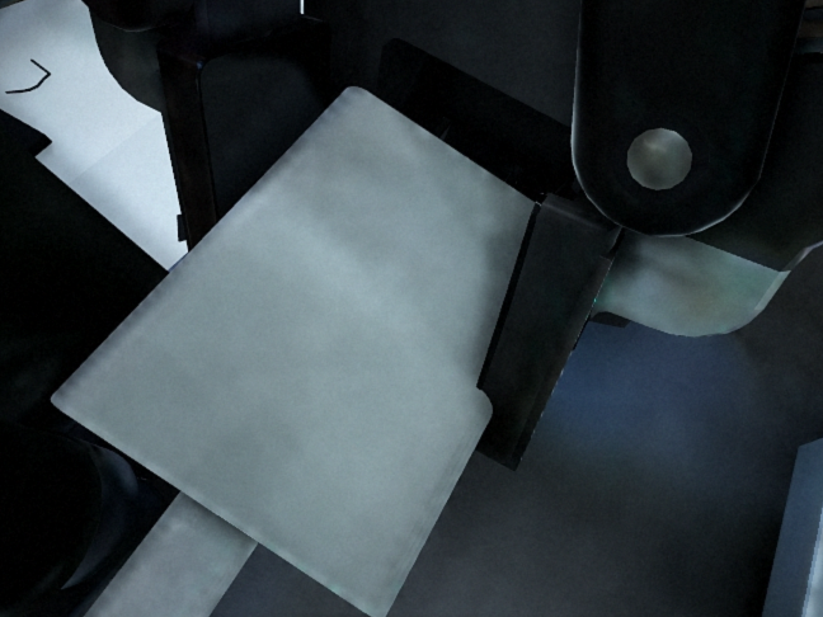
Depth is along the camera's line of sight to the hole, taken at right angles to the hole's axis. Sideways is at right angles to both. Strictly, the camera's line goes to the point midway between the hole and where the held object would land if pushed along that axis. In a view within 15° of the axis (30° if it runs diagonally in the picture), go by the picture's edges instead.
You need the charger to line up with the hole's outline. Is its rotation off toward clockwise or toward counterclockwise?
It's off toward clockwise.
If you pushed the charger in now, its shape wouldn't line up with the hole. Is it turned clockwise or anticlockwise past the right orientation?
It's turned clockwise past it.
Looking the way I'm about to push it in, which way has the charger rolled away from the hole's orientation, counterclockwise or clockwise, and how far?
Clockwise, 10°.
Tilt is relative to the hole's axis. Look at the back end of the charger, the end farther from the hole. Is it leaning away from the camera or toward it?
Away
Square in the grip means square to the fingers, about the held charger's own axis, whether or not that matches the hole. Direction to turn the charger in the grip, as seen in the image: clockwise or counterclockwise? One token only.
counterclockwise
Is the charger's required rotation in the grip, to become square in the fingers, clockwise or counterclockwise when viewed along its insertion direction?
Counterclockwise
